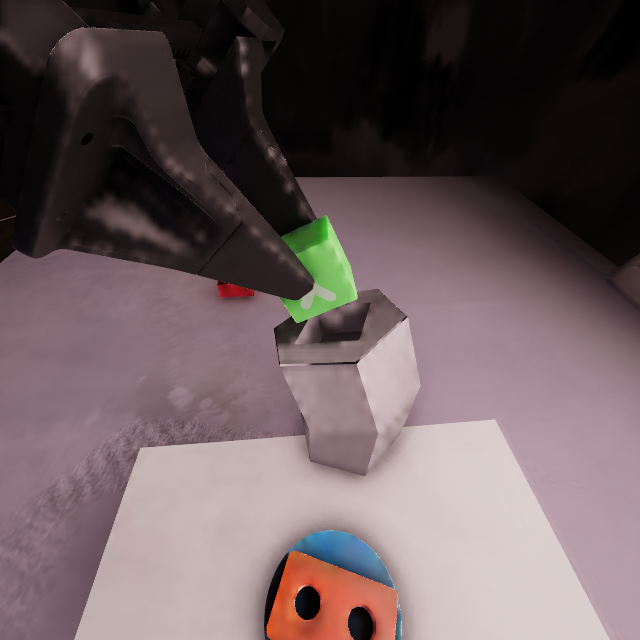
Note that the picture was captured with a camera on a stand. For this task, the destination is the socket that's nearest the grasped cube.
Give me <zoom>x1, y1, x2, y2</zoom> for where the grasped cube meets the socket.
<zoom>250, 200, 440, 390</zoom>
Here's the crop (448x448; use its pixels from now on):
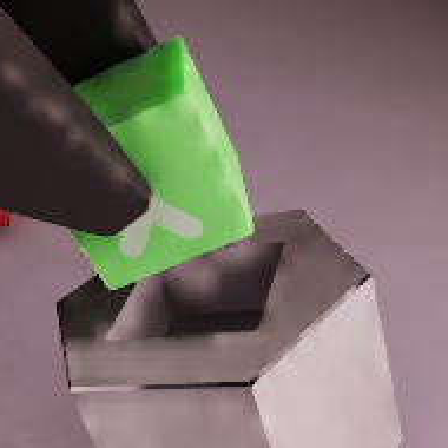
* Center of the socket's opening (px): (198, 288)
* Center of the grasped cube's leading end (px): (178, 222)
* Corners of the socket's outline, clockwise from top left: (152, 255), (285, 240), (257, 331), (103, 340)
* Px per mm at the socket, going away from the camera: 2.6
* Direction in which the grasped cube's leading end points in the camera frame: [0.43, 0.72, 0.54]
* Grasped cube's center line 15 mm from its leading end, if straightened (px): (153, 147)
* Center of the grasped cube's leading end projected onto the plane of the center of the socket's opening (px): (200, 289)
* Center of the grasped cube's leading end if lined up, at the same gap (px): (176, 222)

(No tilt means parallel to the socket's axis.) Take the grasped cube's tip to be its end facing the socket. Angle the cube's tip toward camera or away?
toward

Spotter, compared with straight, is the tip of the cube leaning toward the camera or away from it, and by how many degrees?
Away from the camera, 5°

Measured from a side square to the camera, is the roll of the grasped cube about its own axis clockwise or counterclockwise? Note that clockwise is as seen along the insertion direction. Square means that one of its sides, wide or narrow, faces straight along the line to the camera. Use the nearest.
Clockwise

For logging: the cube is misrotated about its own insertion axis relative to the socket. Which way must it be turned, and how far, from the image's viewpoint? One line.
clockwise 16 degrees

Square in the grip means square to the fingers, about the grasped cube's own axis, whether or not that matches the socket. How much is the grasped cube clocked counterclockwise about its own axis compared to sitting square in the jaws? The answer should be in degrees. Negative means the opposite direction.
13

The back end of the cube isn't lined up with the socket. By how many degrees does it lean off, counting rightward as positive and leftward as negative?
-9°

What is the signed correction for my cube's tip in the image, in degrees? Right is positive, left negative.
-9°
